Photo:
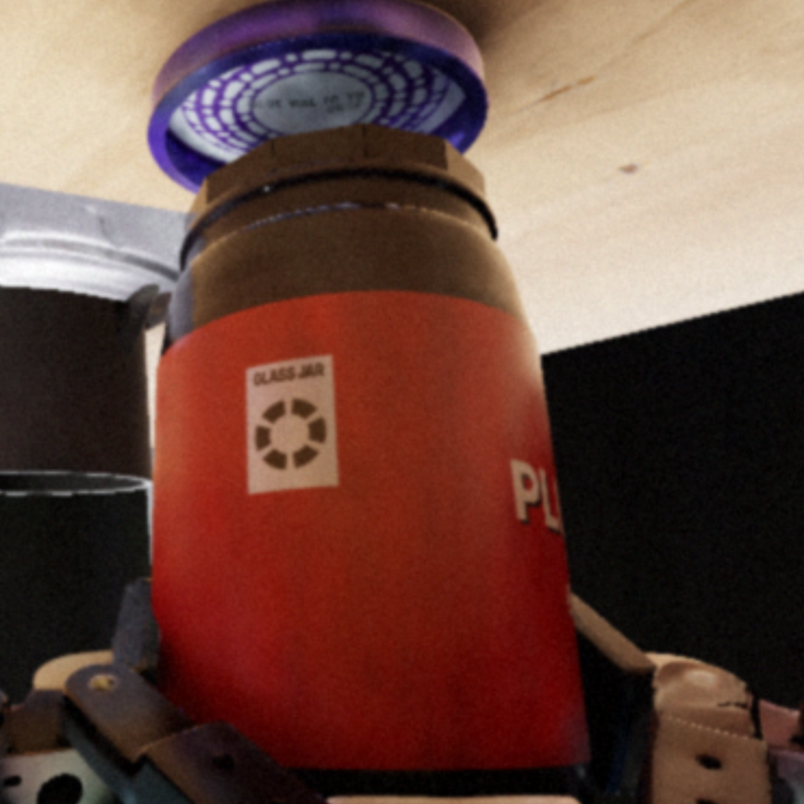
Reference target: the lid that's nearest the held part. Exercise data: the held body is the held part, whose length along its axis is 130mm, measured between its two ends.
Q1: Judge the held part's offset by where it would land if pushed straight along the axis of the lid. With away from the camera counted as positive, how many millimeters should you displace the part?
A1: -5.2 mm
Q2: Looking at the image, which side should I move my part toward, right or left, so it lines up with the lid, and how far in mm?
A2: Left, 3.1 mm
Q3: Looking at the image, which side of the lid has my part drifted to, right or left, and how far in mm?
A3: Right, 3.1 mm
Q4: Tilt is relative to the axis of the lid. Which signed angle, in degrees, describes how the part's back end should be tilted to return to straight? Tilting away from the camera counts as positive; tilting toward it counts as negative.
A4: +9.2°
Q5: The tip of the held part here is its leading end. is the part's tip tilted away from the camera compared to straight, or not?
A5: yes
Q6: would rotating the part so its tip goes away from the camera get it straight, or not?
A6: no
